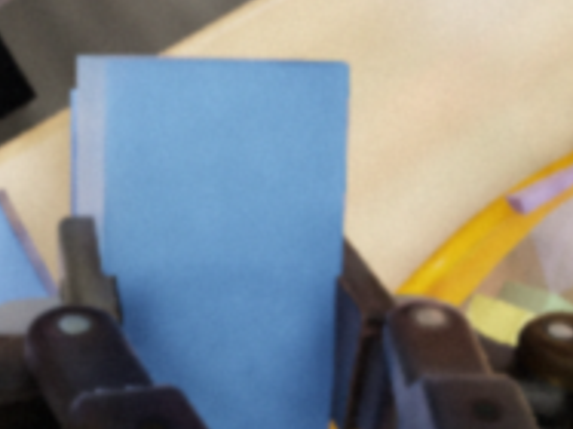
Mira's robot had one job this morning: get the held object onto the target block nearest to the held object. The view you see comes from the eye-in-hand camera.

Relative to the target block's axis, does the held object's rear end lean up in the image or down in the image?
Down

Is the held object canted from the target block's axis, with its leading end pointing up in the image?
Yes

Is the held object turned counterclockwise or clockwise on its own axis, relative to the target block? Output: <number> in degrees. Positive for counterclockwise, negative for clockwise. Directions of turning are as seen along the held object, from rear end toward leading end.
-1

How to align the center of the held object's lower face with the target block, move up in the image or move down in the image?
Down

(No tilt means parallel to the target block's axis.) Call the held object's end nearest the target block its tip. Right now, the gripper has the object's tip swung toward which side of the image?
Left

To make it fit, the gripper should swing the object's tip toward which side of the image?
Right

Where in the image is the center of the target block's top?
(133, 214)

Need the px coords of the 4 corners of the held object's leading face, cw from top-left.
(76, 55), (241, 56), (230, 383), (73, 386)

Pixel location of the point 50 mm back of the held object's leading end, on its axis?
(197, 275)

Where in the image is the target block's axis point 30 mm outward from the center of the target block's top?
(141, 223)

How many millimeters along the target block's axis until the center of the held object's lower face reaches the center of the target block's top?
Unclear from nearly end-on: roughly 64 to 94 mm. A side view would help.

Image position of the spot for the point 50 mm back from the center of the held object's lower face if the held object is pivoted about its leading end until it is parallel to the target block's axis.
(184, 250)

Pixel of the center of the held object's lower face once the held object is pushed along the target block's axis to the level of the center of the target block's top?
(134, 204)
